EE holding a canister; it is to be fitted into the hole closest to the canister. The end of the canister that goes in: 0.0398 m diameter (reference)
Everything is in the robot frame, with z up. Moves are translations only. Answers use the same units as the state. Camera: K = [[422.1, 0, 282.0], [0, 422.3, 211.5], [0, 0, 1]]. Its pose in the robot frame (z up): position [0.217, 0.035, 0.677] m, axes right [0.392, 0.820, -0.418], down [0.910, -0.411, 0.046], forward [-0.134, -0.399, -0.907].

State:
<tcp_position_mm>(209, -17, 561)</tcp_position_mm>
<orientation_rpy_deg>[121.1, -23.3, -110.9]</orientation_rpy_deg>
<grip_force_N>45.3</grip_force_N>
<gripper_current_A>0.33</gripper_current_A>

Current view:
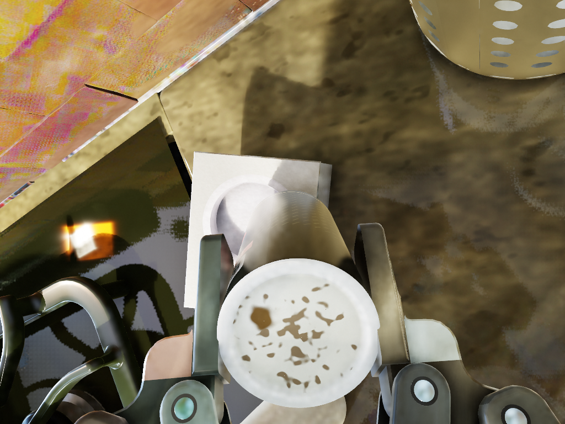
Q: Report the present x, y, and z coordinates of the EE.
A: (209, -17, 561)
